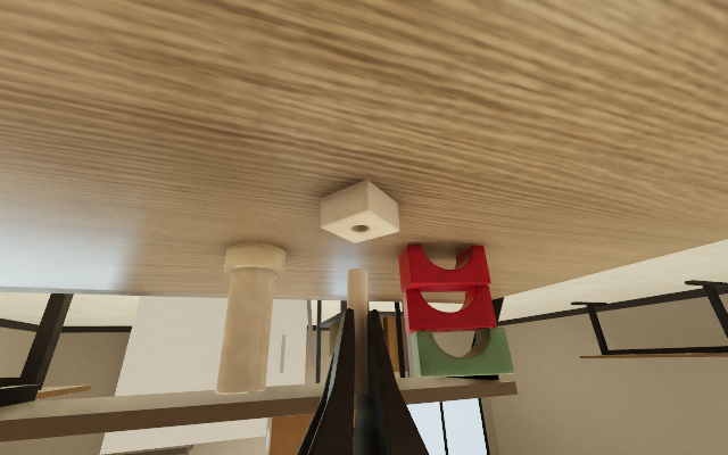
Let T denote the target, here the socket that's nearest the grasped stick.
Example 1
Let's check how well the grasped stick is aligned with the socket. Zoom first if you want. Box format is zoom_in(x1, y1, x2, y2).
zoom_in(280, 190, 490, 400)
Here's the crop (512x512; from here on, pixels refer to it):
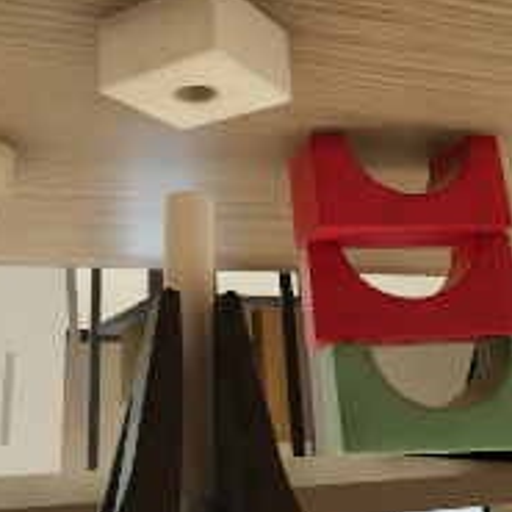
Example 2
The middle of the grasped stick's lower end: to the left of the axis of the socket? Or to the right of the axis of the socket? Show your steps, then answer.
Leading end at [189, 196], socket at [195, 96]
Gap along the axis ≈ 22.7 mm
Pushed straight in, it lands at [186, 84]
Its miss has a component of 9.6 px left
Scale that way ≈ 4.97 px/mm
Offset = 9.6 / 4.97 = 1.9 mm
Answer: Left
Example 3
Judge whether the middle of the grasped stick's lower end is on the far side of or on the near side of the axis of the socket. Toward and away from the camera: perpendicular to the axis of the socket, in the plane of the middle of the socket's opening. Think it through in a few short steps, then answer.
Leading end at [189, 196], socket at [195, 96]
Gap along the axis ≈ 22.7 mm
Pushed straight in, it lands at [186, 84]
Its miss has a component of 11.6 px to the near side
Scale that way ≈ 1.97 px/mm
Offset = 11.6 / 1.97 = 5.9 mm
Answer: Near side
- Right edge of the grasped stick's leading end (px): [213, 196]
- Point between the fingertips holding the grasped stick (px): [195, 301]
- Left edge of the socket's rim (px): [172, 96]
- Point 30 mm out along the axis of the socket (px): [200, 242]
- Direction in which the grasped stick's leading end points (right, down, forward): [0.00, -0.92, 0.39]
